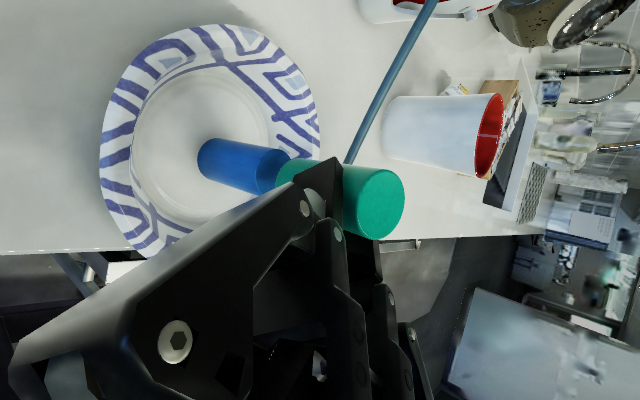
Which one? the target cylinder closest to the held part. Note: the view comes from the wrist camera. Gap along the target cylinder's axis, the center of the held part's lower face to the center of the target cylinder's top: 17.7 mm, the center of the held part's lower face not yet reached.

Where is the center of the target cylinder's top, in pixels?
x=275, y=174

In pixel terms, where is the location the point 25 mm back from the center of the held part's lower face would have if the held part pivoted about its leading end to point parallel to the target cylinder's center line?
x=334, y=194

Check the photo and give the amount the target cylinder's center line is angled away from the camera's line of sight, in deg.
44

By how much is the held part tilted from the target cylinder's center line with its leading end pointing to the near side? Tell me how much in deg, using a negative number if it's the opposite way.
-13

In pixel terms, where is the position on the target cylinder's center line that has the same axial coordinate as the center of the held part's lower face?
x=298, y=180

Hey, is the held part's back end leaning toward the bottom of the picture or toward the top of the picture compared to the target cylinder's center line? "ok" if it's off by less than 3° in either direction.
ok

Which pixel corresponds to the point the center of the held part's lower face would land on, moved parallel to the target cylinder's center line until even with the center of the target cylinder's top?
x=275, y=178

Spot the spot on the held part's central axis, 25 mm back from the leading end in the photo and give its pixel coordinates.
x=326, y=191

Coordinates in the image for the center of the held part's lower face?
x=297, y=184
